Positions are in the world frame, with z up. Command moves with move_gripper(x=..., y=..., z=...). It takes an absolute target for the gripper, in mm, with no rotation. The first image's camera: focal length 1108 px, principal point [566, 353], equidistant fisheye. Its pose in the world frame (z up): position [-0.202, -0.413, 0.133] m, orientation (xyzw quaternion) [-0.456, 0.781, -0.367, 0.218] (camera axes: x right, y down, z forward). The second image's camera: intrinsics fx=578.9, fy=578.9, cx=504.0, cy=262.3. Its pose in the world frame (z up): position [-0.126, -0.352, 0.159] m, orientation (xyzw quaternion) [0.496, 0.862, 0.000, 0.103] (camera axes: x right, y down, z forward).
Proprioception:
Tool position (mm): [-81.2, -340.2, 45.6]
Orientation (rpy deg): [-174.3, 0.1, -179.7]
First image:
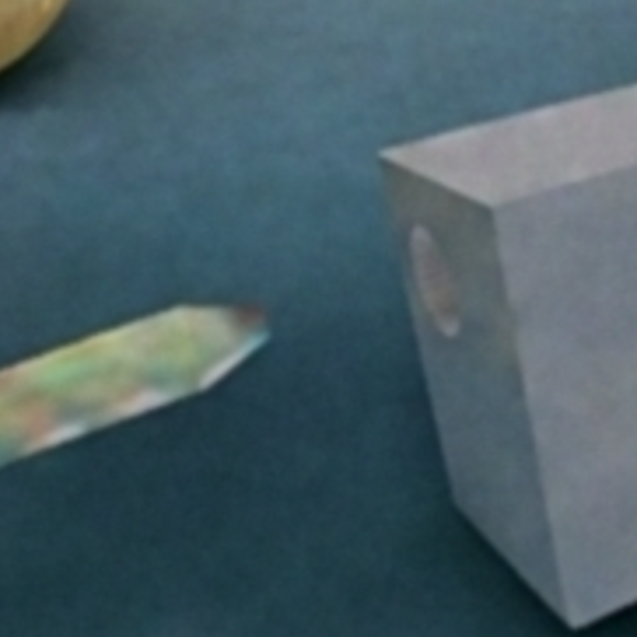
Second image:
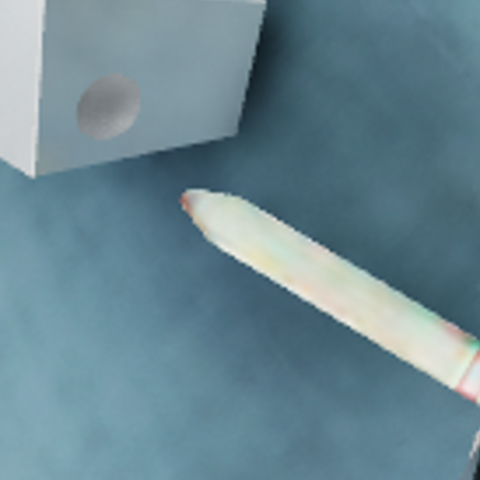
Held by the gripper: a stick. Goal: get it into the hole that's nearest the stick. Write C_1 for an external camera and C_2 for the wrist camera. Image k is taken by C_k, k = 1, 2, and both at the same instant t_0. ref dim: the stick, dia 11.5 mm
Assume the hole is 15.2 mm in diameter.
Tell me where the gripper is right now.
[-81.2, -340.2, 45.6]
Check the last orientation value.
[-174.3, 0.1, -179.7]
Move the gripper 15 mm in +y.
move_gripper(x=-81.2, y=-325.2, z=45.6)
